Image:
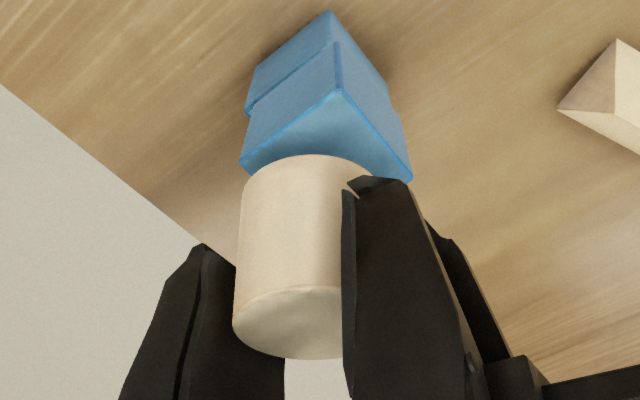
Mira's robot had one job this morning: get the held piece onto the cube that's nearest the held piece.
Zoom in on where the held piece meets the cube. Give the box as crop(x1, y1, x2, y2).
crop(130, 0, 500, 370)
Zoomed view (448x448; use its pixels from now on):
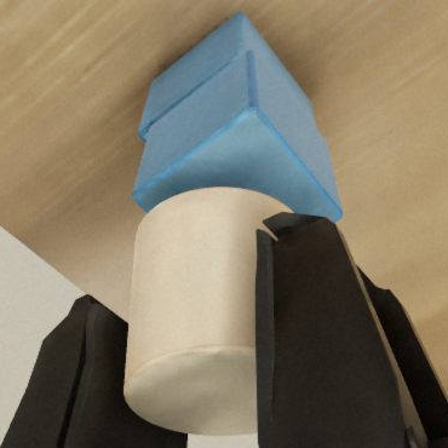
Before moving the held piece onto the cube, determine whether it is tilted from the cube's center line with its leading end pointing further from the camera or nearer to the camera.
nearer
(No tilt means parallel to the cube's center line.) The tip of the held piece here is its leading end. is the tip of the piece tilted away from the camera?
no
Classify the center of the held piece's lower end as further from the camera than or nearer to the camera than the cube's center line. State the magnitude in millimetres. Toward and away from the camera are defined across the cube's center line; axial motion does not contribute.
2.4 mm further
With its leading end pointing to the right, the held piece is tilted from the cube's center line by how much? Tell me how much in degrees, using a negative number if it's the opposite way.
-3
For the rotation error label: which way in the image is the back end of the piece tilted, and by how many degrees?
Right, 3°
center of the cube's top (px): [238, 207]
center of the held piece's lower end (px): [220, 243]
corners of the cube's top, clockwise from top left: [126, 197], [255, 104], [348, 217], [224, 290]
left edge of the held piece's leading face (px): [135, 243]
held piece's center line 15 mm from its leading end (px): [222, 316]
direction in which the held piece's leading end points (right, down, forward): [-0.03, -0.78, 0.63]
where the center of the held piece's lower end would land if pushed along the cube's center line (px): [221, 218]
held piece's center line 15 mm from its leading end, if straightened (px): [218, 301]
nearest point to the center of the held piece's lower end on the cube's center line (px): [238, 232]
